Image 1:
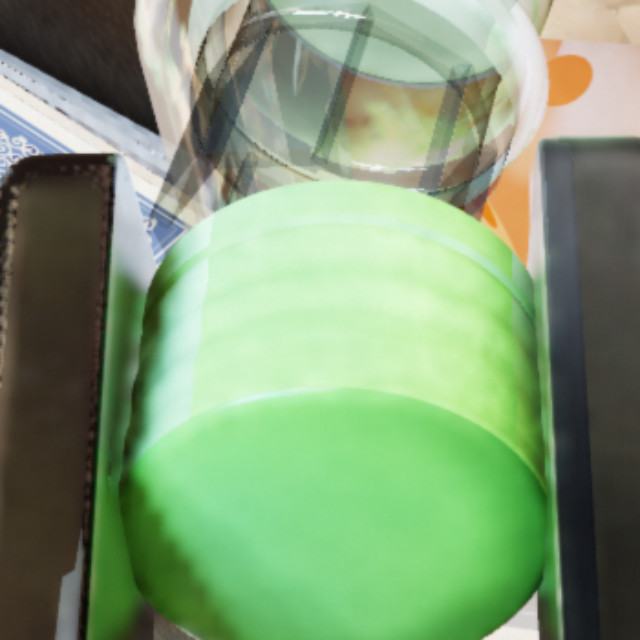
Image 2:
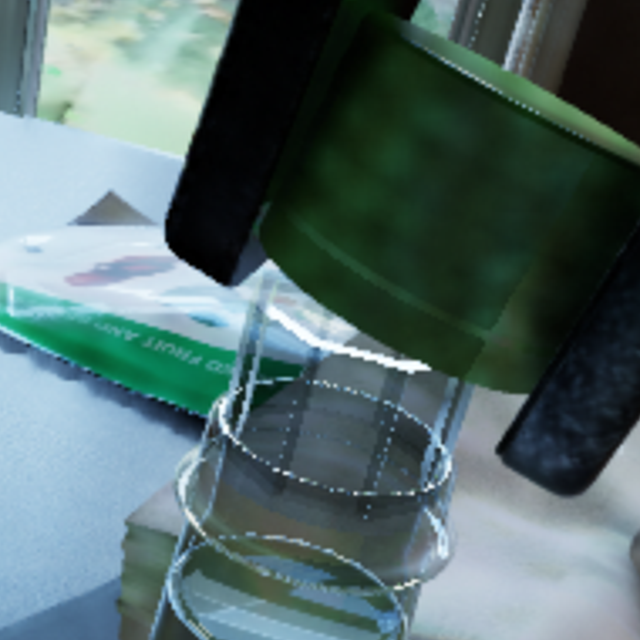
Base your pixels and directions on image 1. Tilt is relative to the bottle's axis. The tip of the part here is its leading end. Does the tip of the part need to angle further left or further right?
Further right
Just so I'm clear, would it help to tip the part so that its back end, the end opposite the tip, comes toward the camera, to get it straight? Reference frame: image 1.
No
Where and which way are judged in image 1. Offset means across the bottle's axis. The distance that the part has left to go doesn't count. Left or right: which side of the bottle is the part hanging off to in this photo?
right
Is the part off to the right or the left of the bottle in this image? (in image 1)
The right
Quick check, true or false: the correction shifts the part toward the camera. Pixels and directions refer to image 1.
True
